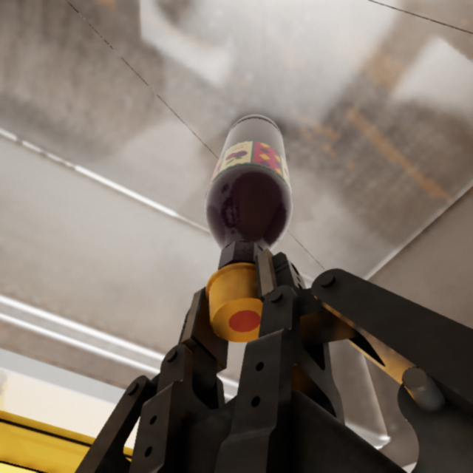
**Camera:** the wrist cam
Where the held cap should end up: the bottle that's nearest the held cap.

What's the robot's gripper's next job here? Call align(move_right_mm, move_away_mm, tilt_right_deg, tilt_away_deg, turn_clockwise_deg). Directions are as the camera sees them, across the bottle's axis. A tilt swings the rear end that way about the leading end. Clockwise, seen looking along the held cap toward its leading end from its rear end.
align(0.4, -0.2, -11, 2, 0)
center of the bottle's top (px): (241, 279)
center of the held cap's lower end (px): (239, 289)
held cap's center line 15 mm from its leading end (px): (243, 312)
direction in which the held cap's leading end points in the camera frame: [-0.10, -0.55, 0.83]
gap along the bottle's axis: 0.7 cm
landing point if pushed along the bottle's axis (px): (240, 279)
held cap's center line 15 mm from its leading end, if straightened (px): (237, 313)
